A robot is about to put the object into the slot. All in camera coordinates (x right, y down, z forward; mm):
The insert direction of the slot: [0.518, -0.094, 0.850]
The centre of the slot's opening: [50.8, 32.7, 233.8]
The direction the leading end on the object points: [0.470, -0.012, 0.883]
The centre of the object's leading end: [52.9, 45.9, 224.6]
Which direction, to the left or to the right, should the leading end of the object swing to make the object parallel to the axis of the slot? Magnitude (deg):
3° right
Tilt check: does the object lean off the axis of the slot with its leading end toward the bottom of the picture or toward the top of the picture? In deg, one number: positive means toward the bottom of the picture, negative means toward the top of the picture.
5
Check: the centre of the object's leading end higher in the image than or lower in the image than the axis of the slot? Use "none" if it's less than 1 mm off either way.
lower
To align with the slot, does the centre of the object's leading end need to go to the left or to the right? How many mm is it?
7.3 mm left
